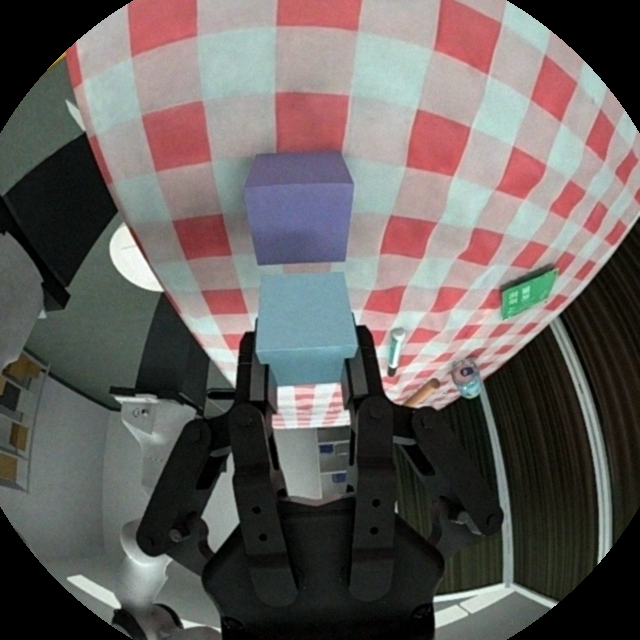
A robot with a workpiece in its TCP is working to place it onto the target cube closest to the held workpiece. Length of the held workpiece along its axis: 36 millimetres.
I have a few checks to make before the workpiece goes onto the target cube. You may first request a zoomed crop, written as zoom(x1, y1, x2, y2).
zoom(120, 100, 470, 450)
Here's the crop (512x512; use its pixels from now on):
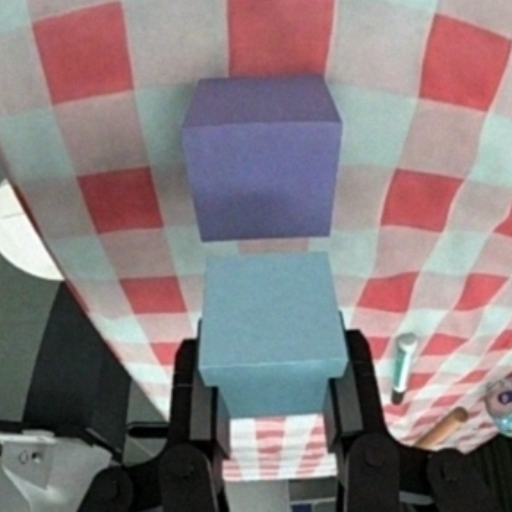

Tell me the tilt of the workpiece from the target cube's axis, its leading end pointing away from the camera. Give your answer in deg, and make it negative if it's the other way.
1

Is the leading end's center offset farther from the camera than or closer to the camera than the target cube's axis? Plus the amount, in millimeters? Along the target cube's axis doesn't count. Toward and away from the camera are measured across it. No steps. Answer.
17.6 mm farther

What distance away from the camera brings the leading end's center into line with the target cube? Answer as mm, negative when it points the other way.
-17.6

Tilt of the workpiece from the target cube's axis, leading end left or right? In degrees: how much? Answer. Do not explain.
1° left
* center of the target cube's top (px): [263, 188]
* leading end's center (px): [268, 291]
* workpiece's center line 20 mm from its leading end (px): [271, 345]
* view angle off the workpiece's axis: 51°
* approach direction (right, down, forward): [-0.07, -0.83, 0.55]

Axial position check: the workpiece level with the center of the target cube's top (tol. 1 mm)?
no
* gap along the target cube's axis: 31.8 mm
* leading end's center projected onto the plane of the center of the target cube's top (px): [265, 225]
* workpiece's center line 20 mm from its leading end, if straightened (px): [271, 345]
